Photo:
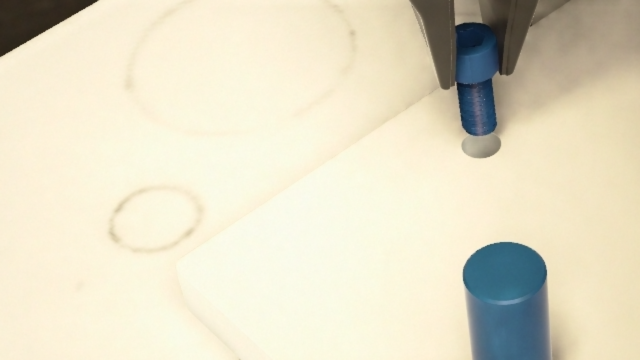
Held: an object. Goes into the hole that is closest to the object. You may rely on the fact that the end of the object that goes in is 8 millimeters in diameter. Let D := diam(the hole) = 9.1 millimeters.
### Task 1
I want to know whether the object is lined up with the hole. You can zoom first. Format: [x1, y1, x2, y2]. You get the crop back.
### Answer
[390, 40, 560, 210]
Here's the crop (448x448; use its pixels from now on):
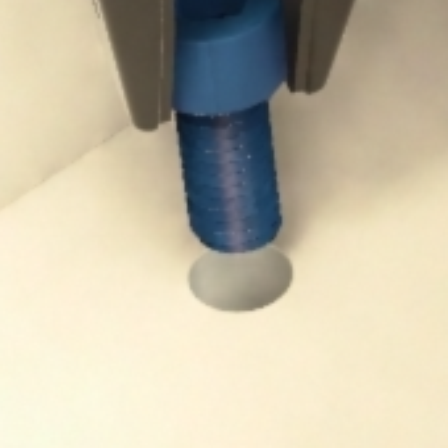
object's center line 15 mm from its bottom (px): (219, 90)
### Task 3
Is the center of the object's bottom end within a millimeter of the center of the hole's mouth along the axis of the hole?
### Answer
no
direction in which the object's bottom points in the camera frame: [0.16, 0.75, 0.65]
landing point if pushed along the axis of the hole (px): (240, 277)
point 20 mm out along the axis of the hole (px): (224, 107)
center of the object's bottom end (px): (235, 225)
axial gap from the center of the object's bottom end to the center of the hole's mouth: 6 mm
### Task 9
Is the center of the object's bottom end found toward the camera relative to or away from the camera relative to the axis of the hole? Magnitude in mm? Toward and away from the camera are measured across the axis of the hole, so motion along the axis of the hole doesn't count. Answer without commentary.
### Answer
0 mm
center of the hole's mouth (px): (240, 274)
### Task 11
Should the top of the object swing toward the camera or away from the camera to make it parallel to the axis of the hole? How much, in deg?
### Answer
toward, 4°
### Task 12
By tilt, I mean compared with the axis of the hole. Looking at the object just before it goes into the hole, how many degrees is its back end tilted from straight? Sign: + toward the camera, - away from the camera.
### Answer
-4°
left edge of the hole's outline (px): (188, 279)
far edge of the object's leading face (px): (233, 195)
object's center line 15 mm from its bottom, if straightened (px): (223, 97)
